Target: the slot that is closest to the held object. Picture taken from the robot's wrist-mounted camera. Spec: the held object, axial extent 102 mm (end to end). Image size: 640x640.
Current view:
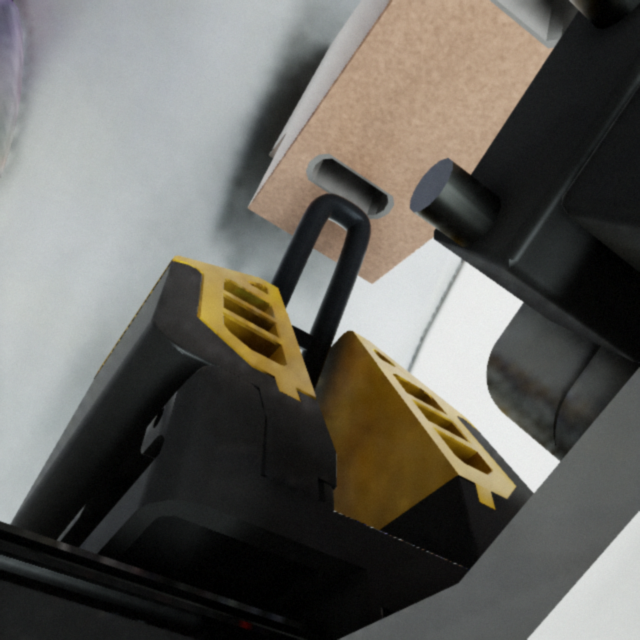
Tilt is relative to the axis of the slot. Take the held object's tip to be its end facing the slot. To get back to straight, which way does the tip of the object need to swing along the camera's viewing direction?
Away from the camera
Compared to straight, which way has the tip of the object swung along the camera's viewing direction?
Toward the camera
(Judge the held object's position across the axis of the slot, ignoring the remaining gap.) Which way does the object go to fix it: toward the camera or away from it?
Toward the camera, 1.8 mm.
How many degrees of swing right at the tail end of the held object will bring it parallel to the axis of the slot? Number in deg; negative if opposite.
1
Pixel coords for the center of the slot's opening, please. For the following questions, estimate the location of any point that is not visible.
(350, 188)
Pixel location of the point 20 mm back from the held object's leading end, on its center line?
(321, 264)
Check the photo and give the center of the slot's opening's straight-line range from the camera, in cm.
16.2 cm
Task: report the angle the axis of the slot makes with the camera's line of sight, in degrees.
45
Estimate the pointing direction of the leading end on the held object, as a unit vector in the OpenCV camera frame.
[0.36, -0.88, 0.32]
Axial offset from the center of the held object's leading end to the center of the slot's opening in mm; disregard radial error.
3.8 mm
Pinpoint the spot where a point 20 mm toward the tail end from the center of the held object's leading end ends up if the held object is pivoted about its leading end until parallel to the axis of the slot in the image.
(326, 257)
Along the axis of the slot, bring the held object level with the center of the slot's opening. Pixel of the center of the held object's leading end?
(350, 193)
